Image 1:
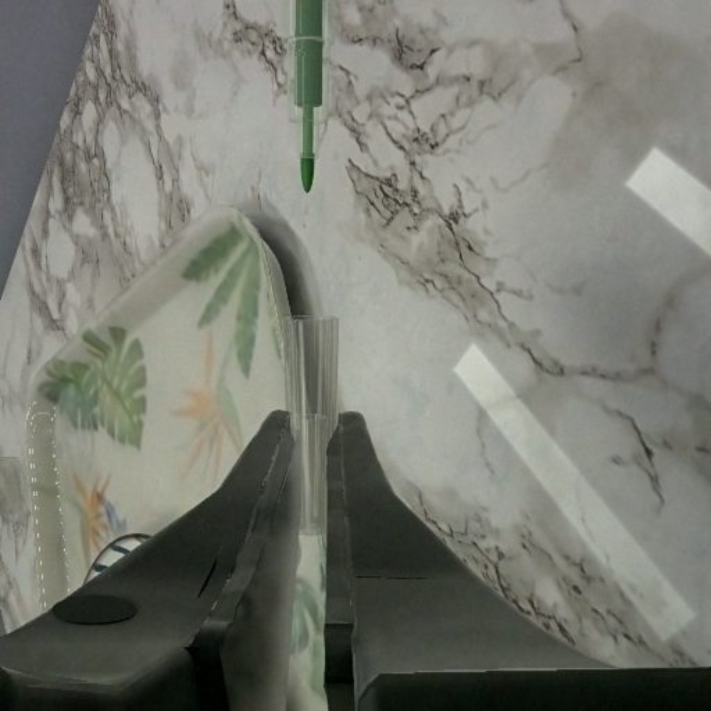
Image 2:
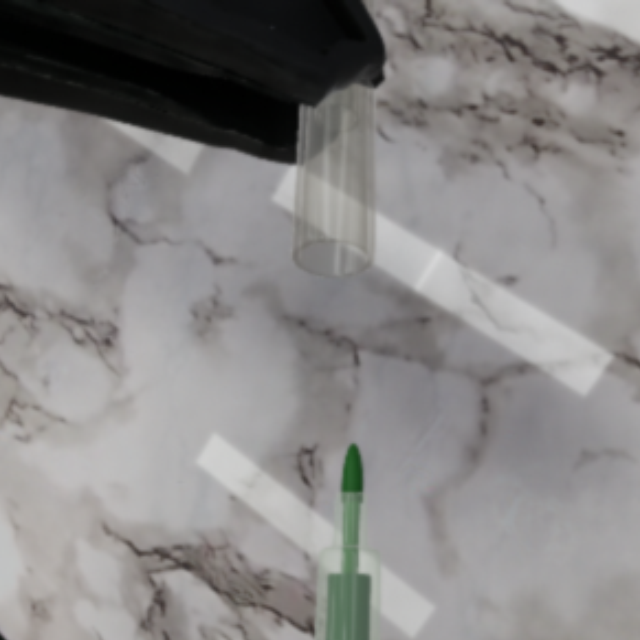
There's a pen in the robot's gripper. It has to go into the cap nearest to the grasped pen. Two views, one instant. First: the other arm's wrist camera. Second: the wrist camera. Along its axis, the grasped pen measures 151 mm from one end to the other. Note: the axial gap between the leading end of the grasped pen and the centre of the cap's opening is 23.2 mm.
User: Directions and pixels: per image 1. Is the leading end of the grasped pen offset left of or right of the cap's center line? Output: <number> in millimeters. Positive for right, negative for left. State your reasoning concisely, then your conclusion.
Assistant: Leading end at [307, 193], cap at [310, 318]
Gap along the axis ≈ 23.2 mm
Pushed straight in, it lands at [307, 316]
Its miss has a component of 3.5 px left
Scale that way ≈ 5.3 px/mm
Offset = 3.5 / 5.3 = 0.7 mm
Answer: -0.7
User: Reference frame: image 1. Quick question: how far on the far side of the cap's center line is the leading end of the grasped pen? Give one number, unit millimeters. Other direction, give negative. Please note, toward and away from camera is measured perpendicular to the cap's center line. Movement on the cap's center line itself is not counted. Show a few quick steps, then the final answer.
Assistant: Image 1: leading end at [307, 193], cap at [310, 318]
Image 2: leading end at [353, 443], cap at [333, 259]
Let g be the gap along the axis, d the offset away from image 1's camera, and s the offset to the right in image 1
s ≈ -0.7 mm
In image 1 it looks 23.4 mm out along the axis: 1.0 g + 0.08 d = 23.4
In image 2 it looks 3.1 mm across the axis (right is positive): 0.97 d - 0.25 s = 3.1
Solving: g = 23.2 mm, d = 3.0 mm
Answer: 3.0
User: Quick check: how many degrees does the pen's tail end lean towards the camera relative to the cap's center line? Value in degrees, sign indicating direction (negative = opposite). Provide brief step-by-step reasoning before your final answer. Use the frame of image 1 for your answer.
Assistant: Leading end at [307, 193]
30 mm back along its center line: [308, 25]
If it were straight, that would be at [307, 25]
The difference has a component of 0.2 px towards the camera
At about 1.58 px/mm, that's 0.2 / 1.58 = 0.1 mm
Its tail end leans asin(0.1 / 30) = 0° that way
Answer: 0
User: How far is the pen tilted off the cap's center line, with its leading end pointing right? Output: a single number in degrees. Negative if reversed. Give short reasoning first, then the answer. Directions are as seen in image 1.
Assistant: Leading end at [307, 193]
30 mm back along its center line: [308, 25]
If it were straight, that would be at [307, 25]
The difference has a component of 1.9 px right
At about 5.51 px/mm, that's 1.9 / 5.51 = 0.3 mm
Its tail end leans asin(0.3 / 30) = 1° that way, so its leading end points left
Answer: -1
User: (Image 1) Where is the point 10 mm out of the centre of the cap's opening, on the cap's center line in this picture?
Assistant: [310, 264]
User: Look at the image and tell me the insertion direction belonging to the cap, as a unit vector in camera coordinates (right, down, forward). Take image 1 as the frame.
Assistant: [-0.01, 0.99, 0.13]
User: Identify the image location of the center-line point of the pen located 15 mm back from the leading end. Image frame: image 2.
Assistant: [349, 566]
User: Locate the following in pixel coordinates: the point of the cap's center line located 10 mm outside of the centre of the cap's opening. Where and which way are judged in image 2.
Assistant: [331, 337]
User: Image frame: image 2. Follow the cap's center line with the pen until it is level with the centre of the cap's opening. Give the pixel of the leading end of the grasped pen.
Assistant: [358, 260]
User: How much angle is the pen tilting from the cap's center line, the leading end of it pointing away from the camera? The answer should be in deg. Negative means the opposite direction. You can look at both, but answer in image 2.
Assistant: -1
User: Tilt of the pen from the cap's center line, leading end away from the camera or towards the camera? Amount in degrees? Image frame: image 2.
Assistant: towards, 1 degree
